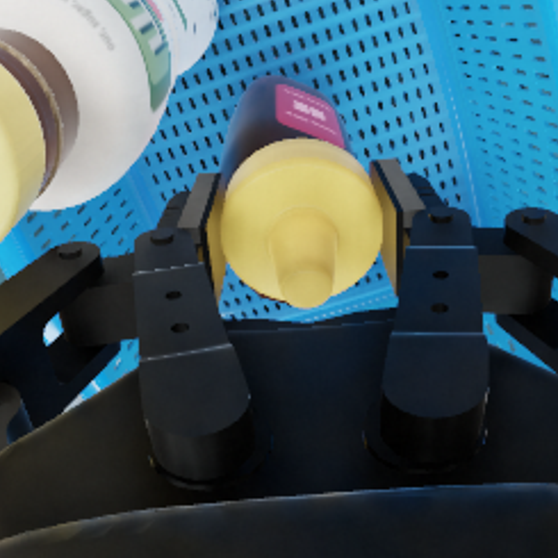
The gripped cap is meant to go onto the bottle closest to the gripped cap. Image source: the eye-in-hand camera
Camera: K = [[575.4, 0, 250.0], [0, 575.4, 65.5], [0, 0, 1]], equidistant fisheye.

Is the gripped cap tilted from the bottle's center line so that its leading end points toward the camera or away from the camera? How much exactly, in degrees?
1° away
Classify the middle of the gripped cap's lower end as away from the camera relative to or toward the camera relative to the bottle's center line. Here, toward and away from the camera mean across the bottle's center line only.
toward
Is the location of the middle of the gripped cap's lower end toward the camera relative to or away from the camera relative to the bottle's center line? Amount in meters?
0.0247 m toward
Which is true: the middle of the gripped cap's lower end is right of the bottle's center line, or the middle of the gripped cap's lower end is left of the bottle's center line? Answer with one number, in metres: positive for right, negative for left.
0.0034
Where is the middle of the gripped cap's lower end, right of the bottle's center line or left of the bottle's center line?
right
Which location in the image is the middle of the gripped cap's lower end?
(300, 208)
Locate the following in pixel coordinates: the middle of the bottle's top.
(291, 259)
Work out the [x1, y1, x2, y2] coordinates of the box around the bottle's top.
[235, 209, 347, 304]
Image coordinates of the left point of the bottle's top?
(235, 262)
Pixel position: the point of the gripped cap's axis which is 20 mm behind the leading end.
(303, 244)
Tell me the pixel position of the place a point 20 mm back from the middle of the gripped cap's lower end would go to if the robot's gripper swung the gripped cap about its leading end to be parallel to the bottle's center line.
(303, 245)
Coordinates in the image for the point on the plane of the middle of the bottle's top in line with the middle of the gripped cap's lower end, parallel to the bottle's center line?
(298, 187)
